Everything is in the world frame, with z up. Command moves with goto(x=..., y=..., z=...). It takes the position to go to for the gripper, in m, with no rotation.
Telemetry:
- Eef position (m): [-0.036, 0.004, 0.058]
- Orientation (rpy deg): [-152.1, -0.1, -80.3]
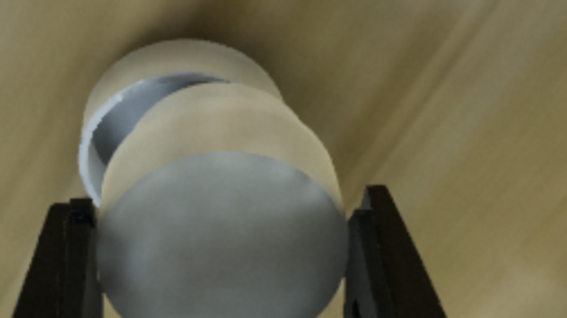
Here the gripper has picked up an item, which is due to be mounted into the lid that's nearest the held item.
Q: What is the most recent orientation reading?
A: [-152.1, -0.1, -80.3]

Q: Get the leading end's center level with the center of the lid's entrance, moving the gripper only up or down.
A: goto(x=-0.036, y=0.004, z=0.053)
